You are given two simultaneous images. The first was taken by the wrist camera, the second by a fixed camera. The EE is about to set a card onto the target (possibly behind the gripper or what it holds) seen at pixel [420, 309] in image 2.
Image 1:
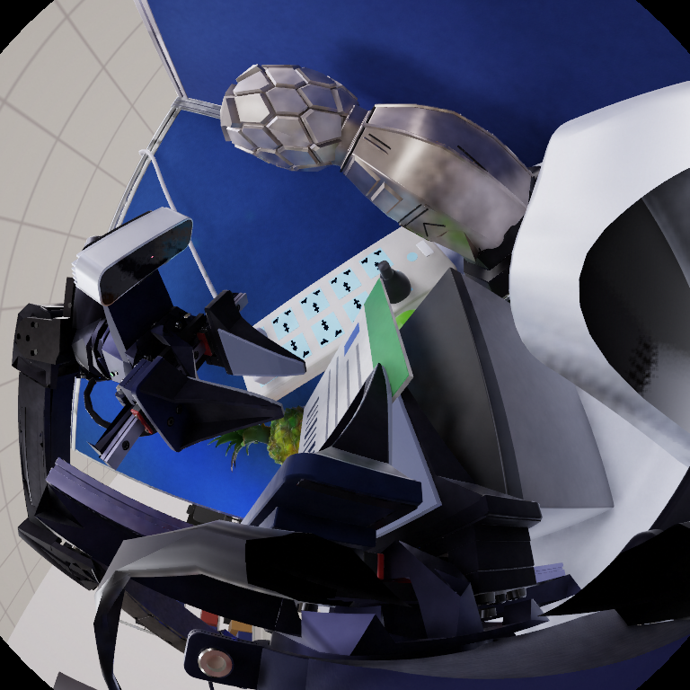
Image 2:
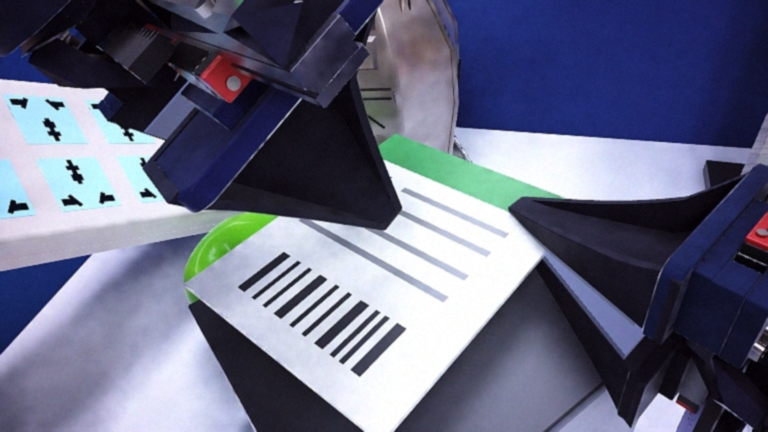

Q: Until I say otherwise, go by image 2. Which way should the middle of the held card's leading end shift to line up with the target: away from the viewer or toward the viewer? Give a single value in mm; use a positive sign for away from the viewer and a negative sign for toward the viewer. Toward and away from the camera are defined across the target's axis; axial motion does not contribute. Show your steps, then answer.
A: Image 2: leading end at [390, 247], target at [420, 309]
Image 1: leading end at [339, 400], target at [384, 428]
Let g be the gap along the axis, d the offset away from image 2's camera, and s the offset to the right in image 2
s ≈ -9.0 mm
In image 2 it looks 23.6 mm out along the axis: 0.62 g + 0.78 d + 0.03 s = 23.6
In image 1 it looks 29.0 mm out along the axis: 0.9 g + 0.01 d - 0.44 s = 29.0
Solving: g = 27.7 mm, d = 8.6 mm
Answer: -8.6
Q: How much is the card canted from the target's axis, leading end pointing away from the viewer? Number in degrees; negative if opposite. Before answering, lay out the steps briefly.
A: If it were straight, the card would be seen about 45° from end-on
It's seen about 46° from end-on
Its tail end leans 46 - 45 = 1° away from the viewer, so its leading end points toward the viewer
Answer: -1
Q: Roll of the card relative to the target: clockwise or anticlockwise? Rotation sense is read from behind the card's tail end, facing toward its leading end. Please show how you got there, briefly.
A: Across its leading end, its midline runs from [268, 354] to [479, 169]
Matched to the target, that would run from [245, 329] to [506, 182]
So it's rolled about 14° anticlockwise
Answer: anticlockwise
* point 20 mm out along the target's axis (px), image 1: [352, 419]
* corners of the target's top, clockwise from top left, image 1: [449, 265], [510, 506], [322, 554], [340, 399]
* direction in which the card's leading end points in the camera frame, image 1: [0.90, 0.37, 0.24]
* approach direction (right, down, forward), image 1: [0.90, 0.35, 0.25]
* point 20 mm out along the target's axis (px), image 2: [417, 275]
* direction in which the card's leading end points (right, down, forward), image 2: [0.09, 0.76, 0.65]
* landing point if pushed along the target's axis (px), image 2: [396, 295]
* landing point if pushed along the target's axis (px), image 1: [381, 413]
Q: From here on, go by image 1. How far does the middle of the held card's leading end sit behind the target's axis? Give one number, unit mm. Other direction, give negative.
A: 9.3
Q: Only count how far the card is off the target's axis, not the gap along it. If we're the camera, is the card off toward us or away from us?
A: away from us
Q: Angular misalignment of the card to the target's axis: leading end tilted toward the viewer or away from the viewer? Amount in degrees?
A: 0 deg
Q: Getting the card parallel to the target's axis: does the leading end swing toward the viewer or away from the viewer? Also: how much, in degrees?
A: 0 deg
